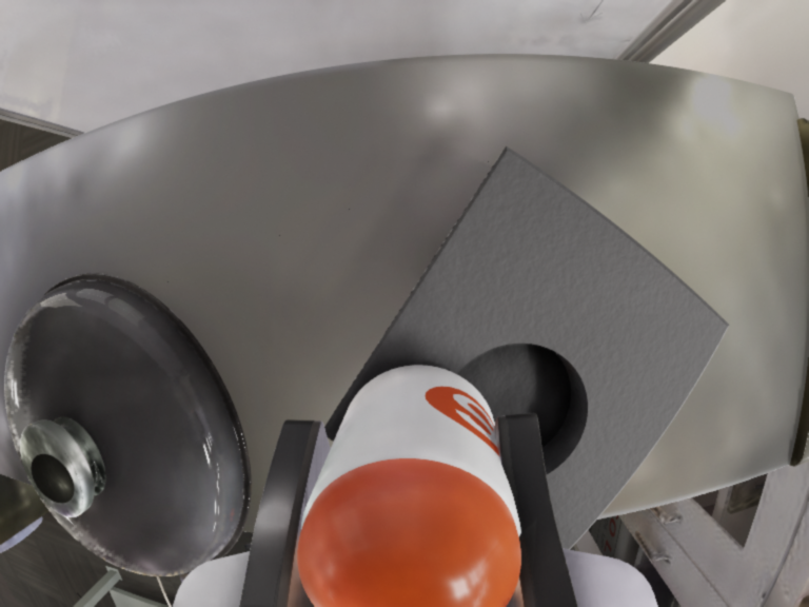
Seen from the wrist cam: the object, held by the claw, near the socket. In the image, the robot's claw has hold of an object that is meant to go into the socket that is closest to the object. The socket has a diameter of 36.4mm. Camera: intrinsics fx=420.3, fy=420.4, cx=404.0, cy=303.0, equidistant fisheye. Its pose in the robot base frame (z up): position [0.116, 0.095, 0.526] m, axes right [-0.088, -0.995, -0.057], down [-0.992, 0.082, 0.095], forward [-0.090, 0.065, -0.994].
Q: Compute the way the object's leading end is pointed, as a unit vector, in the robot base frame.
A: [-0.04, 0.00, -1.00]
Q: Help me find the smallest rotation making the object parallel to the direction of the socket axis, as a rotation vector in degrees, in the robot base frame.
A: [0, -2, 0]
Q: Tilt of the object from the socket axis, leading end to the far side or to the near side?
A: far side
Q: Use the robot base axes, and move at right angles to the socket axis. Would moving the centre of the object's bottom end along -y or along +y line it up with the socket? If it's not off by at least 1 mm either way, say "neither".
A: -y
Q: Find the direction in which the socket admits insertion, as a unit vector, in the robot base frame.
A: [0.00, 0.00, -1.00]
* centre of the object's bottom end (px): (418, 436)
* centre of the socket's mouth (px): (516, 418)
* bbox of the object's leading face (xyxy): [345, 363, 493, 500]
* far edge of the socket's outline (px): (527, 482)
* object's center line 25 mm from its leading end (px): (415, 485)
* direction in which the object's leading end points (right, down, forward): [0.06, -0.05, 1.00]
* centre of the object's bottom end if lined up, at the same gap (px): (516, 420)
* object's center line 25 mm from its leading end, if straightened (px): (415, 490)
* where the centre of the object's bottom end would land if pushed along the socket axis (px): (419, 434)
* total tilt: 2 degrees
